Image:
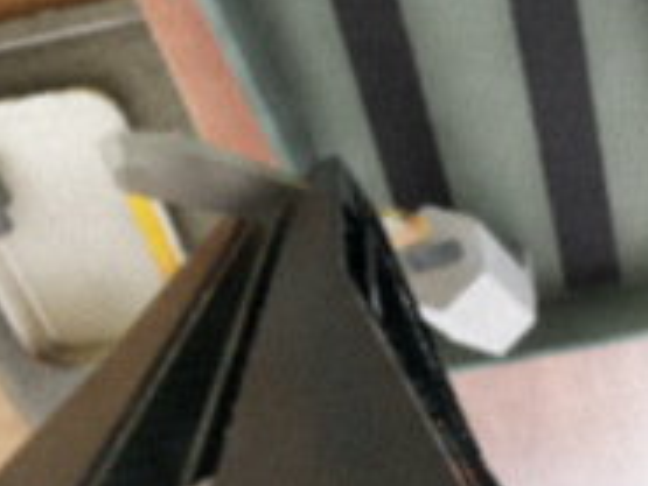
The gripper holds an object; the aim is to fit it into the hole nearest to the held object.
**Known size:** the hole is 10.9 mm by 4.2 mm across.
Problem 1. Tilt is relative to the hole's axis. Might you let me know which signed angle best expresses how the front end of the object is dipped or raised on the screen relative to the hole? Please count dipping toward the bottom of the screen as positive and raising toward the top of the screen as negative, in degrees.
-12.7°

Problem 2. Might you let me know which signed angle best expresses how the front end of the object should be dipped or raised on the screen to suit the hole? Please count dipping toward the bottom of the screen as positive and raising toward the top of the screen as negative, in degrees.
+12.7°

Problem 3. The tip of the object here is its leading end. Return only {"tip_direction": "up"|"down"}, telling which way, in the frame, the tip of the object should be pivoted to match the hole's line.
{"tip_direction": "down"}

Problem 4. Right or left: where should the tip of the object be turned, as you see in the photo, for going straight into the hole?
right

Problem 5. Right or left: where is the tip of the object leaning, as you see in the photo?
left

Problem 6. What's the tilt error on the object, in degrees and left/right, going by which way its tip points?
3.3° left

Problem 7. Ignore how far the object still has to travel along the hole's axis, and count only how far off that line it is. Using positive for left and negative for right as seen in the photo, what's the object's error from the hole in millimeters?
+5.0 mm

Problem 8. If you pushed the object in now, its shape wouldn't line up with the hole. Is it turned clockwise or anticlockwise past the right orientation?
It's turned anticlockwise past it.

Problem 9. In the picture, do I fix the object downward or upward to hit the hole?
Fix it downward in the picture.
